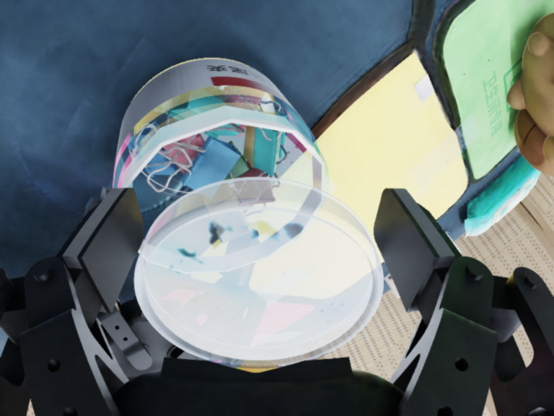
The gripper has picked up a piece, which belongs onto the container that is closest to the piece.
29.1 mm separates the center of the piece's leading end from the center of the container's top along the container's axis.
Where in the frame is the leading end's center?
(258, 286)
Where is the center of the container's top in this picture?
(228, 215)
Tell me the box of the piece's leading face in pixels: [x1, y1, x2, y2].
[141, 176, 376, 348]
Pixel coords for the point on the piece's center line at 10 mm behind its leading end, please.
(258, 304)
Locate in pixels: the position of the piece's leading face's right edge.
(376, 264)
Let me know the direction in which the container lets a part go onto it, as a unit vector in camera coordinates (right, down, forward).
[-0.33, -0.71, 0.62]
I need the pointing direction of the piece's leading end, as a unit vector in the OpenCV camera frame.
[-0.05, -0.52, 0.86]
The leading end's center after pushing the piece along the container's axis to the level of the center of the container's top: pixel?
(241, 234)
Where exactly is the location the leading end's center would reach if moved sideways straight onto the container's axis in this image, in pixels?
(246, 271)
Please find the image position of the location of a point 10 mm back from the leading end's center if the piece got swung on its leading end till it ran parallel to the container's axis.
(266, 307)
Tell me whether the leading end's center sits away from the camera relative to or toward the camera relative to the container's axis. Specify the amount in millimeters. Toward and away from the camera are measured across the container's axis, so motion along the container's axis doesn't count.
Away, 17 mm
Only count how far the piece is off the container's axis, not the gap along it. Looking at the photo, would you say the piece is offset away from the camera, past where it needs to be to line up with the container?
Yes
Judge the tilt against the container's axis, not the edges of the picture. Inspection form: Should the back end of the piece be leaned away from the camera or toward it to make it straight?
The back end should be leaned 20° away from the camera.
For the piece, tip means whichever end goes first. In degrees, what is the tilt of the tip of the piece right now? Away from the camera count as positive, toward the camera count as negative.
+20°
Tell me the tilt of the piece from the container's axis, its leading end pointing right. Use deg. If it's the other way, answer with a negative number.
14
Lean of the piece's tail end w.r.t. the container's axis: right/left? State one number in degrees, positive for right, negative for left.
-14
